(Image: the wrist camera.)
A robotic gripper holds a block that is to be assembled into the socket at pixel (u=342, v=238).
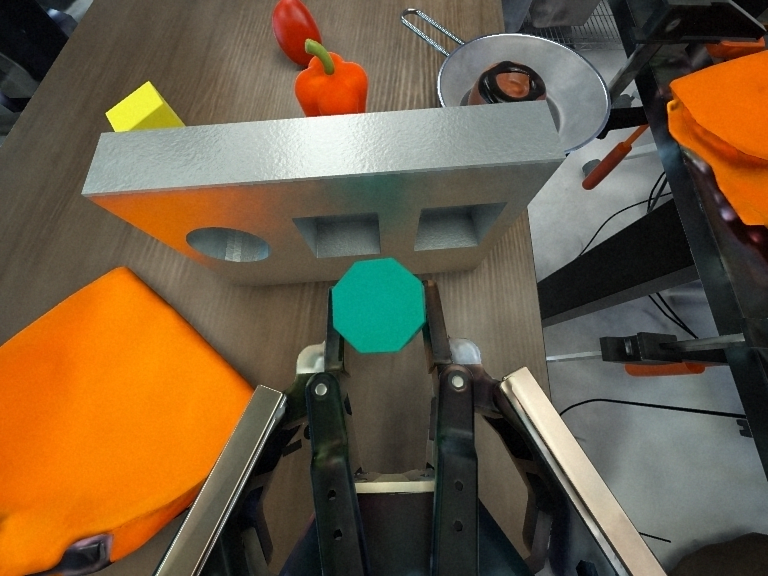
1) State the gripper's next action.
Swing the block's back end 11° toward the camera, pivoting on its leading end. Twist it 12° clockwise, as seen from its back end. Shift the block 19 mm left and 4 mm away from the camera. Then slide it straight in.
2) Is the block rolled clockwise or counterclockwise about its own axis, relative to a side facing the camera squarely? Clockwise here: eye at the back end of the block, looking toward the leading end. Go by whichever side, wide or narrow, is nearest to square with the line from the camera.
Counterclockwise
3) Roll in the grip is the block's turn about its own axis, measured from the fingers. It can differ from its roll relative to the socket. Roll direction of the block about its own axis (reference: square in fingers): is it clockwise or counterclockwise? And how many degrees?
Counterclockwise, 12°
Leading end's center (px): (384,268)
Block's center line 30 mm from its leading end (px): (387,332)
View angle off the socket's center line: 61°
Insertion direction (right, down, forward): [-0.07, -0.95, 0.31]
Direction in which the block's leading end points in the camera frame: [-0.06, -0.99, 0.12]
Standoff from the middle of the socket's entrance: 19 mm
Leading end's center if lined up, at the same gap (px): (343,273)
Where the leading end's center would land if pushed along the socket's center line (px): (381,233)
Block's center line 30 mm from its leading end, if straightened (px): (389,331)
